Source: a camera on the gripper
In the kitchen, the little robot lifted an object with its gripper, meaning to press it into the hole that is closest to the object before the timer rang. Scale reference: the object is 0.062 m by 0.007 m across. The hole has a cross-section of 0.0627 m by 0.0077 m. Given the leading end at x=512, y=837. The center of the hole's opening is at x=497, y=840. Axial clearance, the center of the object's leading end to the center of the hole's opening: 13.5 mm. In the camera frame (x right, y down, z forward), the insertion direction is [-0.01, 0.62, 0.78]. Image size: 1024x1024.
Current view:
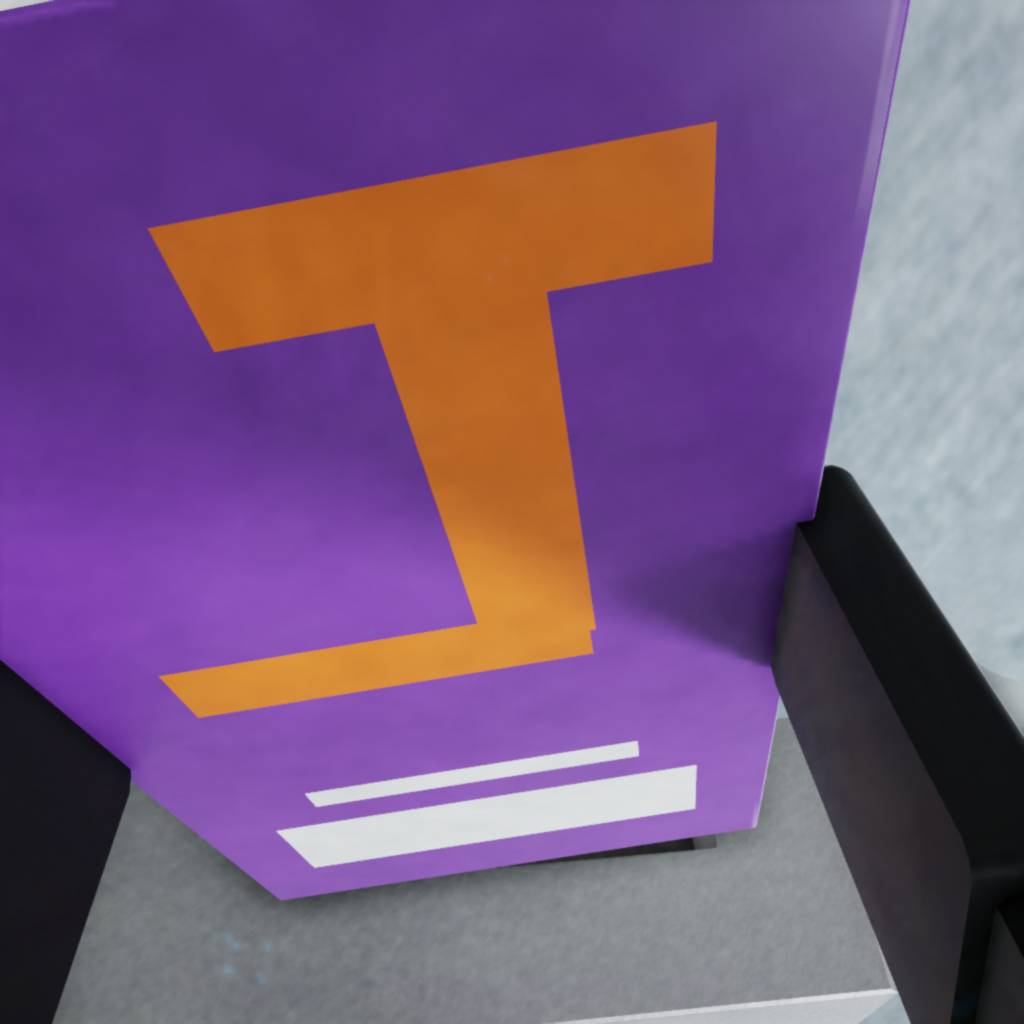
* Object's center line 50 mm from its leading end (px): x=435, y=664
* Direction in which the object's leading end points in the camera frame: [0.14, 0.57, 0.81]
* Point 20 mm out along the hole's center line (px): x=496, y=784
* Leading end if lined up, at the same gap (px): x=496, y=804
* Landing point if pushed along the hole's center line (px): x=511, y=872
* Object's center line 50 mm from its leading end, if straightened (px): x=518, y=637

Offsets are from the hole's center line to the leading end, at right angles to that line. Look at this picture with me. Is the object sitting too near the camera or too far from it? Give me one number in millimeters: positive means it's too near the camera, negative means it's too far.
+5 mm

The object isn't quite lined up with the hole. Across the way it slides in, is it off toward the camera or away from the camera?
toward

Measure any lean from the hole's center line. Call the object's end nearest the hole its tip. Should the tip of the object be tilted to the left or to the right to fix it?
The tip should be tilted to the left.

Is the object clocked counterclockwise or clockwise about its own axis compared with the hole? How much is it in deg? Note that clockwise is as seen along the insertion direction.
Counterclockwise, 1 degree

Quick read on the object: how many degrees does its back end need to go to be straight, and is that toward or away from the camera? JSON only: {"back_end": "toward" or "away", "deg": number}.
{"back_end": "away", "deg": 3}

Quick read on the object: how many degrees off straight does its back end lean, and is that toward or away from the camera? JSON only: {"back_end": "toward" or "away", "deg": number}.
{"back_end": "toward", "deg": 3}
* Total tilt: 9 degrees
